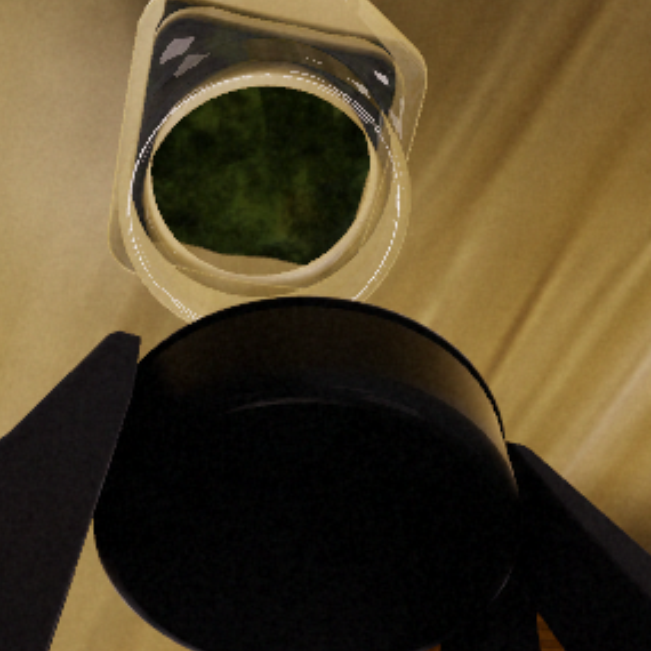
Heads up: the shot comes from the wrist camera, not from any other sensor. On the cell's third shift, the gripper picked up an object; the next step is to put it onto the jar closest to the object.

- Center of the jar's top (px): [265, 214]
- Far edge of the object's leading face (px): [317, 592]
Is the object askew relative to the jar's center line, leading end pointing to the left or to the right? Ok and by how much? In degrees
Right, 4°
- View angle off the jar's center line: 20°
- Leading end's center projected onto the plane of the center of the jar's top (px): [284, 343]
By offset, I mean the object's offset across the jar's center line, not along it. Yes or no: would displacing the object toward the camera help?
Yes
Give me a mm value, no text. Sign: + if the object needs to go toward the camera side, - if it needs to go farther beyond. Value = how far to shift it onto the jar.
18.9
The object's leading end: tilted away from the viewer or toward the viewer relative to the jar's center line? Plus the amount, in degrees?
Toward, 7°
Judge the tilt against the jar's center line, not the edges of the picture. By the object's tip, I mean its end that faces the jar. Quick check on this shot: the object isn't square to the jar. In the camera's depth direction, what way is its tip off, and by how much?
Toward the camera, 7°
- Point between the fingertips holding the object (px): [304, 427]
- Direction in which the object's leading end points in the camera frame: [0.08, -0.60, 0.80]
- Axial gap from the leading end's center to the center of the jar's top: 28.5 mm
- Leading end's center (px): [299, 462]
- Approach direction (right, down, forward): [0.03, -0.50, 0.87]
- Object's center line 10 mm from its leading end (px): [301, 527]
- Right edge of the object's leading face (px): [504, 447]
